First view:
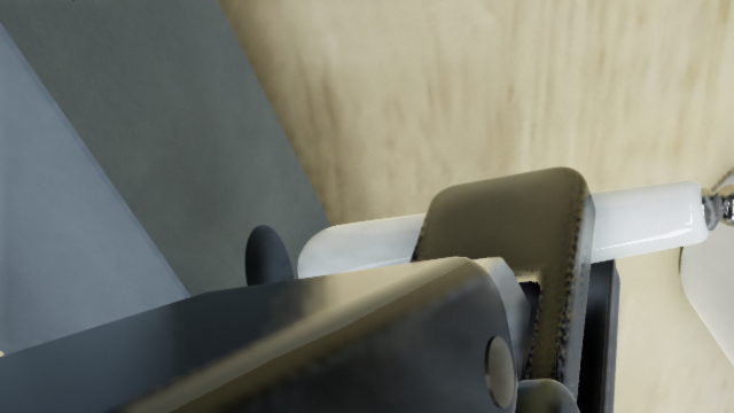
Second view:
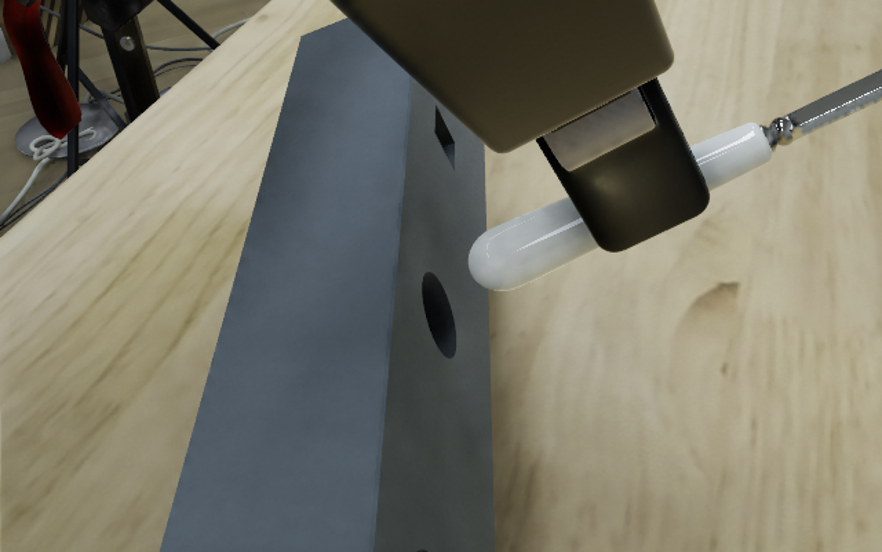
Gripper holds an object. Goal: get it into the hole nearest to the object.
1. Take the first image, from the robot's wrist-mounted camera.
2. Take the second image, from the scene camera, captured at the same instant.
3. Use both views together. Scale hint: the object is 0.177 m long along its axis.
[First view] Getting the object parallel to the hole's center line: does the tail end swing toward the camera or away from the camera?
away
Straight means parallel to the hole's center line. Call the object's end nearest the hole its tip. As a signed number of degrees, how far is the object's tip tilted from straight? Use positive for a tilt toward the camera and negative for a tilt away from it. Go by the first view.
-8°
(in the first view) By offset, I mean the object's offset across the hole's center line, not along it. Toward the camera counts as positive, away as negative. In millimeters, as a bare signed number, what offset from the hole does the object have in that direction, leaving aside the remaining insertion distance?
6.5
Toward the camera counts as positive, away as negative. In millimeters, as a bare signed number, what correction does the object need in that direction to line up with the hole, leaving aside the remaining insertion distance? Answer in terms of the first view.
-6.5
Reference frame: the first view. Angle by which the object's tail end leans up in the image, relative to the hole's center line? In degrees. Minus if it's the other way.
0
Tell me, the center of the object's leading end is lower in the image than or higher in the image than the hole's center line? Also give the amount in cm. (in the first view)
0.02 cm lower
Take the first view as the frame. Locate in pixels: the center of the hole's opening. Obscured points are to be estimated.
[271, 277]
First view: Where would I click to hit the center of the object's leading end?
[303, 273]
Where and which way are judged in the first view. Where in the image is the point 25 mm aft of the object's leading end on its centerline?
[445, 251]
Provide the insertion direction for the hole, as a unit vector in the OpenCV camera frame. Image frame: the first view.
[-0.93, 0.17, 0.32]
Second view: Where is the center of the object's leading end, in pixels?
[471, 272]
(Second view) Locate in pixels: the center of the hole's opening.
[439, 314]
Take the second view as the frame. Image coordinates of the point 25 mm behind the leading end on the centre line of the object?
[584, 220]
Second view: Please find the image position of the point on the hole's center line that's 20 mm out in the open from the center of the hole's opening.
[532, 288]
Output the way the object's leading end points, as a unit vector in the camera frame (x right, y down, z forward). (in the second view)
[-0.87, 0.40, 0.28]
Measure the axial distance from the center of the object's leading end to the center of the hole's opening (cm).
0.89
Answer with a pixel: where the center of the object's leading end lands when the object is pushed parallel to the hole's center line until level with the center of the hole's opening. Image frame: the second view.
[430, 284]
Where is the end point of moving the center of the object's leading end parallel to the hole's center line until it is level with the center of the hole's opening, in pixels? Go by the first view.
[254, 281]
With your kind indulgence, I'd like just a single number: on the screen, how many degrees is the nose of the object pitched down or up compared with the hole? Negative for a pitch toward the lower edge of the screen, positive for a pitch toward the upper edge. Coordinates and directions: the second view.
-8°
